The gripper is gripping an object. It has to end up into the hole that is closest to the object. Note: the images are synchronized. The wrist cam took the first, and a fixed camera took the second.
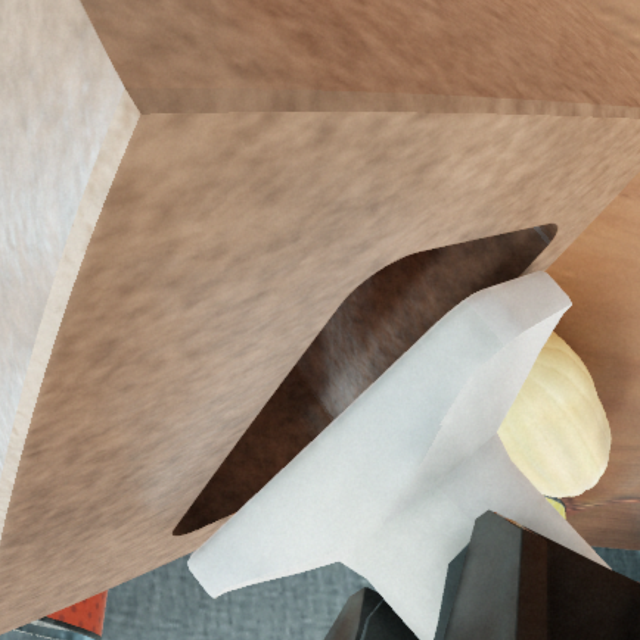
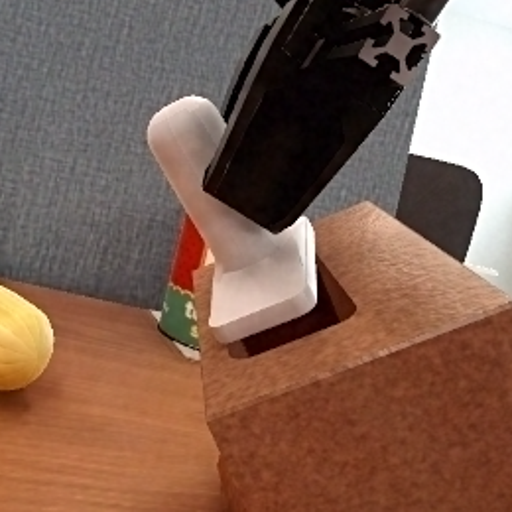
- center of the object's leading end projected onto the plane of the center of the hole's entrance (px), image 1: [343, 402]
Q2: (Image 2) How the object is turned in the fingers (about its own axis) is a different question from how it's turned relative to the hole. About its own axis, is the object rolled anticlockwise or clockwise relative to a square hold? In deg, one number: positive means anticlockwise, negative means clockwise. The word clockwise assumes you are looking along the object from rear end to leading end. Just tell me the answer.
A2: -16
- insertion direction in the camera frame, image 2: [0.40, 0.91, 0.14]
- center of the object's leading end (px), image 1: [357, 422]
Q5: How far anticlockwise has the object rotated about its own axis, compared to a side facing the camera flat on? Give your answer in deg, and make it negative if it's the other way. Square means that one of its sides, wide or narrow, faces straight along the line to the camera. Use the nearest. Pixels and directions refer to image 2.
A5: -16
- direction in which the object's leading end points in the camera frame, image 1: [-0.65, -0.74, 0.19]
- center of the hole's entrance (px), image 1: [349, 398]
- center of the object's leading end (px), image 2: [271, 281]
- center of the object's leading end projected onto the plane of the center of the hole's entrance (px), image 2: [275, 289]
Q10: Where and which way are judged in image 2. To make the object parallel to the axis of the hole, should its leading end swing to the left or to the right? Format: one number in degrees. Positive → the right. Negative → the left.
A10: -7
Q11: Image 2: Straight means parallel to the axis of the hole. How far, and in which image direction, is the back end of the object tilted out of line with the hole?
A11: 7° to the left
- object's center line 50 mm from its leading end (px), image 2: [177, 117]
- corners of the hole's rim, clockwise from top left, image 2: [213, 275], [304, 239], [363, 314], [230, 365]
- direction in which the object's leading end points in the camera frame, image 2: [0.50, 0.86, 0.11]
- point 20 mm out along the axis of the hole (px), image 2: [245, 224]
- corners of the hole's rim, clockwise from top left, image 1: [373, 261], [573, 218], [338, 465], [162, 545]
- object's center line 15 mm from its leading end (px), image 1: [449, 530]
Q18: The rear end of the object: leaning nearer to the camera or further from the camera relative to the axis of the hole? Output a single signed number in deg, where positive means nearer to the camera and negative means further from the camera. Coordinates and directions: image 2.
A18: -1
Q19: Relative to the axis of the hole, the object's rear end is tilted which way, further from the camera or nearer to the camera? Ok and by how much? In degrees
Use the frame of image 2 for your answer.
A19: further, 1°
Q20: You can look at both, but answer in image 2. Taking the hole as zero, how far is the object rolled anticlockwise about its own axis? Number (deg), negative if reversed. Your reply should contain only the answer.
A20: -14
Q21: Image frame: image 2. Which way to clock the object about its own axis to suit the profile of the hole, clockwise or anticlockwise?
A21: anticlockwise
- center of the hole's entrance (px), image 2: [274, 291]
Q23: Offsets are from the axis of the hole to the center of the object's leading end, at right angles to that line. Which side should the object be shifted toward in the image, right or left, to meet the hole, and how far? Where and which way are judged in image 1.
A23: Right, 0.8 mm
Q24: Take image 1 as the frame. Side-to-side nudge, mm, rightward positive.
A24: 0.8 mm
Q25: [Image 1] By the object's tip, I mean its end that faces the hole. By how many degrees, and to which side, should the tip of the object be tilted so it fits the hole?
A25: 4° to the right
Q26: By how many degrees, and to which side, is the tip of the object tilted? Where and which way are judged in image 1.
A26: 4° to the left
